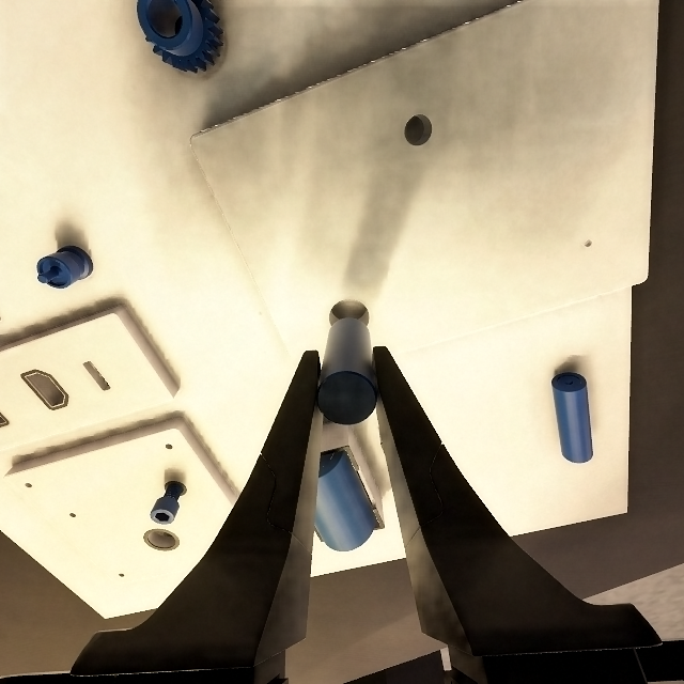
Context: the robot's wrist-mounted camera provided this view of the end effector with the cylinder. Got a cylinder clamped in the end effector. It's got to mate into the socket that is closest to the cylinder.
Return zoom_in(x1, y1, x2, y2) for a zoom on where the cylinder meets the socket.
zoom_in(270, 270, 500, 500)
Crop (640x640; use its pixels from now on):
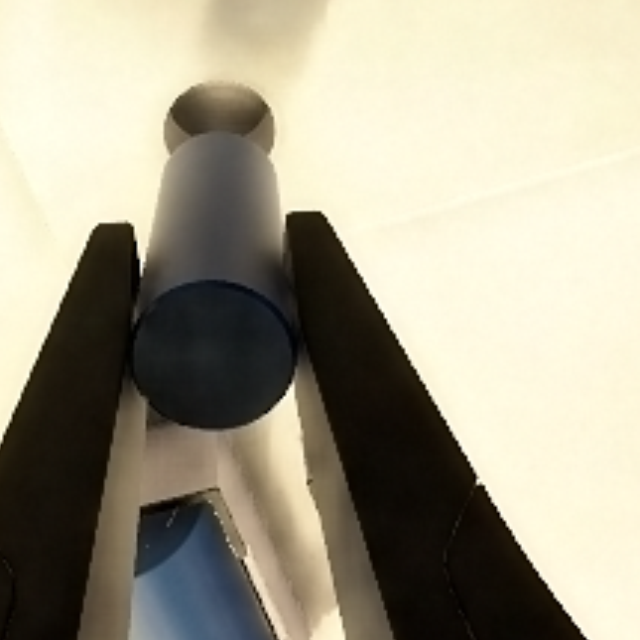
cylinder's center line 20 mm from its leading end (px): (216, 242)
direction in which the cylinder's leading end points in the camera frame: [0.03, -0.34, 0.94]
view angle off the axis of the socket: 25 deg
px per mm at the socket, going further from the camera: 6.0
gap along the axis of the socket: 17.6 mm
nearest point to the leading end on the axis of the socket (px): (221, 187)
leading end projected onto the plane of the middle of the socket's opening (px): (217, 131)

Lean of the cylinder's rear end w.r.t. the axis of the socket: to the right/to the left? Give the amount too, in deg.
1 deg left

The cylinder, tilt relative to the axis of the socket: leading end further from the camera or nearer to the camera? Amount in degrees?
9 deg further

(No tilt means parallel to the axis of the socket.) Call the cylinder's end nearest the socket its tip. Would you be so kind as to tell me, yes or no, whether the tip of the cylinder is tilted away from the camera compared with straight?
Yes
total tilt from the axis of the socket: 9 deg
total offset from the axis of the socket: 0.4 mm
